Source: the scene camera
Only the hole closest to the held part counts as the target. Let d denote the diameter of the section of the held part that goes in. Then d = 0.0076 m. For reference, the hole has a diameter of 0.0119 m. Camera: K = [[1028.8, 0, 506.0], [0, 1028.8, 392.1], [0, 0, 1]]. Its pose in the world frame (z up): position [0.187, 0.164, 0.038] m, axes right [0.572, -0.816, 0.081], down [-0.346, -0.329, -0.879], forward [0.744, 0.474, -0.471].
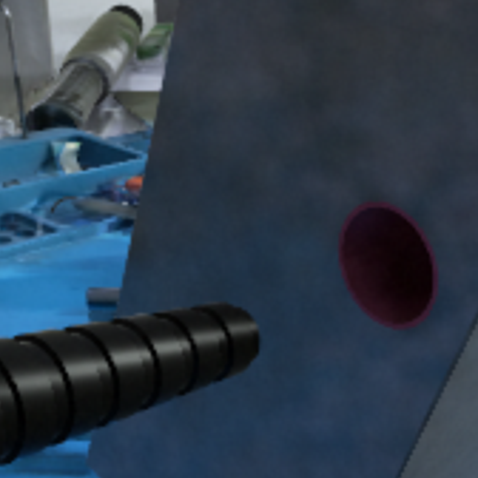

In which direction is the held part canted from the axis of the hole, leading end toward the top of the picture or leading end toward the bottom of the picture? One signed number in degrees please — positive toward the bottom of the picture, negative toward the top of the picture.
5
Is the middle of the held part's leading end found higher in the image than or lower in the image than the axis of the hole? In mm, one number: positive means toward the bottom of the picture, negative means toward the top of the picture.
0.9
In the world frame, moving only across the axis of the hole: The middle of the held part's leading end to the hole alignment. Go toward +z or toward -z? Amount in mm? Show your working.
Move toward the bottom of the picture ≈ -0.9 mm, along [0.00, -0.53, -0.85]
Move further from the camera ≈ -1.3 mm, along [0.00, 0.85, -0.53]
z: -0.9 × -0.85 + -1.3 × -0.53 = 1.5 mm
So: +z, 1.5 mm
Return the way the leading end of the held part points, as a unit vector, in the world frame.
[0.99, 0.06, -0.14]
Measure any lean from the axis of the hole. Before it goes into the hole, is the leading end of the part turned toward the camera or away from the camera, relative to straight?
away
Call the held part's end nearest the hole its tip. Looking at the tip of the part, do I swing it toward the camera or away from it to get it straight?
Toward
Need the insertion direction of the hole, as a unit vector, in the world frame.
[1.00, 0.00, 0.00]
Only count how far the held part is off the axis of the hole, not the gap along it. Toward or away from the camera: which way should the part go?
Toward the camera
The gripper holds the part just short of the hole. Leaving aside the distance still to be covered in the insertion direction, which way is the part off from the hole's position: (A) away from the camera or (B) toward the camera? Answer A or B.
A
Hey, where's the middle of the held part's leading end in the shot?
(239, 335)
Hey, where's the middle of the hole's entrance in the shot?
(386, 266)
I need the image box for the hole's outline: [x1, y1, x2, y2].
[342, 207, 433, 323]
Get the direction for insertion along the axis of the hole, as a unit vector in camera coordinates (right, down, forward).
[0.57, -0.35, 0.74]
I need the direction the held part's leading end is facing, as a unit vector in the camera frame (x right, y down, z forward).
[0.50, -0.24, 0.83]
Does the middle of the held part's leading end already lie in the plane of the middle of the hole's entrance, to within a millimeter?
No
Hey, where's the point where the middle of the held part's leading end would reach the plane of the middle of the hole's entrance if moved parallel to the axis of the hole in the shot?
(381, 278)
